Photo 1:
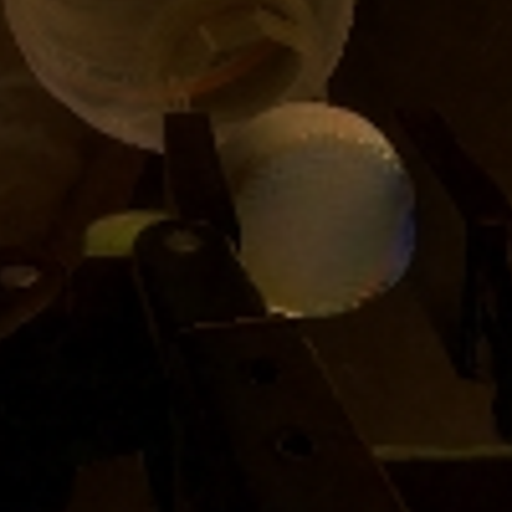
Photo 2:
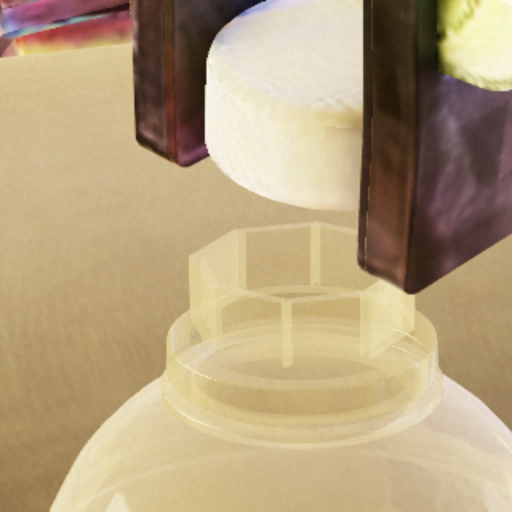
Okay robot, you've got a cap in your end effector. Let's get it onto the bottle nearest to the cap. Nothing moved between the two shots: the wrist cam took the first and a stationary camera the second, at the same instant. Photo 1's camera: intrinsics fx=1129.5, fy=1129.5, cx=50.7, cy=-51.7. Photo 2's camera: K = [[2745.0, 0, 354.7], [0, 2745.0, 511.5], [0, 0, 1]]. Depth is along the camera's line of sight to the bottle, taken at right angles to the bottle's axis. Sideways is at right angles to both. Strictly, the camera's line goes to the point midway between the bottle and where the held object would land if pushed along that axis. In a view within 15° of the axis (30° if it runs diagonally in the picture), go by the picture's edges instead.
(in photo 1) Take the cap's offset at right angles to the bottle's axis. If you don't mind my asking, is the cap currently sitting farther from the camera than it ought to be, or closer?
farther

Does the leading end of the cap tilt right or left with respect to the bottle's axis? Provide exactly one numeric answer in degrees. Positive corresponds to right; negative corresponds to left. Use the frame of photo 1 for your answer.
4

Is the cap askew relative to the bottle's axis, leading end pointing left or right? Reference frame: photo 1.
right

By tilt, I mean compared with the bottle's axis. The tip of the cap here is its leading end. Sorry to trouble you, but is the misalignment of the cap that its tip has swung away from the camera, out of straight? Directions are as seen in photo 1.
Yes
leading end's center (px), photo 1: (303,194)
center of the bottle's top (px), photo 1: (254,98)
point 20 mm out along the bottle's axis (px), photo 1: (301,174)
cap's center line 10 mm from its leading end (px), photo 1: (317,228)
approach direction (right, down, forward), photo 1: [-0.15, -0.38, 0.91]
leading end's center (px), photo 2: (341,138)
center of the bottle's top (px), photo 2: (301,261)
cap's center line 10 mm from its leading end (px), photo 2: (343,56)
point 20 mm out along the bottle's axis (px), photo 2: (300,77)
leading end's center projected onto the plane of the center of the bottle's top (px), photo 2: (341,222)
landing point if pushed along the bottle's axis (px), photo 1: (281,158)

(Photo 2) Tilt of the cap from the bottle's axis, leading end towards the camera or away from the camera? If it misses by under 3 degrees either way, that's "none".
away

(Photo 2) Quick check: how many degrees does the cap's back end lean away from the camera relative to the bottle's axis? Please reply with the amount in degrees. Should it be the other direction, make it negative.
-13
